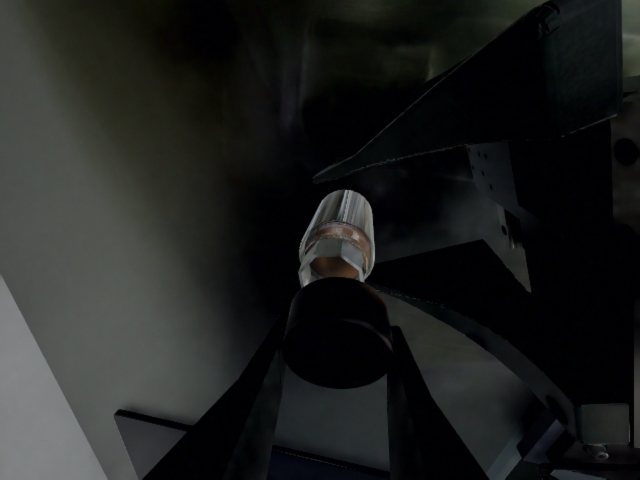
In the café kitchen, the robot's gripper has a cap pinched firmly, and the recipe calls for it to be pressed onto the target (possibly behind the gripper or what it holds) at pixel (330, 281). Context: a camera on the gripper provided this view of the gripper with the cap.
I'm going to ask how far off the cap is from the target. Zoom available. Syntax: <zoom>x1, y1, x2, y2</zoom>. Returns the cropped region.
<zoom>240, 220, 420, 400</zoom>
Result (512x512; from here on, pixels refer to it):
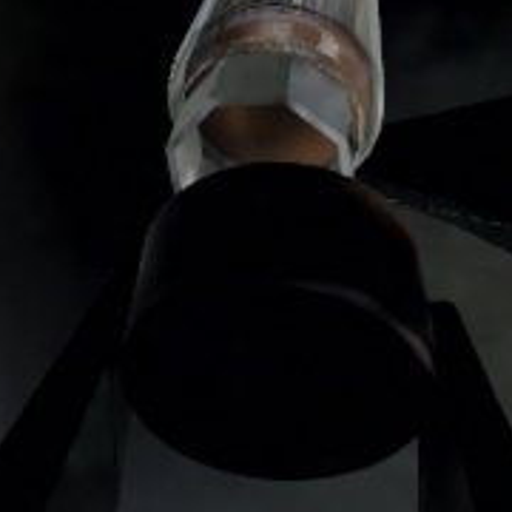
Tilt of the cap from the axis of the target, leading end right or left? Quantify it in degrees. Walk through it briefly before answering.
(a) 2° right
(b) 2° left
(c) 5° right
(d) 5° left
Leading end at (279, 267)
10 mm back along its center line: (278, 328)
If it were straight, that would be at (272, 322)
The difference has a component of 7.3 px right
At about 8.22 px/mm, that's 7.3 / 8.22 = 0.9 mm
Its tail end leans asin(0.9 / 10) = 5° that way, so its leading end points left
Answer: d
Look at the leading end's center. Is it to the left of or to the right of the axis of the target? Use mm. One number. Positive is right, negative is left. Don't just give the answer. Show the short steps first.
Leading end at (279, 267), target at (258, 176)
Gap along the axis ≈ 21.1 mm
Pushed straight on, it lands at (291, 178)
Its miss has a component of 33.5 px right
Scale that way ≈ 6.29 px/mm
Offset = 33.5 / 6.29 = 5.3 mm
Answer: 5.3
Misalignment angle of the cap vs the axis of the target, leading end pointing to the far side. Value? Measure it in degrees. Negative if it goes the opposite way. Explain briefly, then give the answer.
Leading end at (279, 267)
10 mm back along its center line: (278, 328)
If it were straight, that would be at (272, 322)
The difference has a component of 6.0 px to the far side
At about 6.14 px/mm, that's 6.0 / 6.14 = 1.0 mm
Its tail end leans asin(1.0 / 10) = 6° that way, so its leading end points to the near side
Answer: -6
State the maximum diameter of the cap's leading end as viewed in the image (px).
276 px
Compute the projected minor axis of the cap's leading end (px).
196 px
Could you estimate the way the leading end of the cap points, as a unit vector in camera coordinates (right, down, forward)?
[0.07, -0.52, 0.85]
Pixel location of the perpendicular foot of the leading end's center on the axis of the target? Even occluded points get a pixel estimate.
(240, 263)
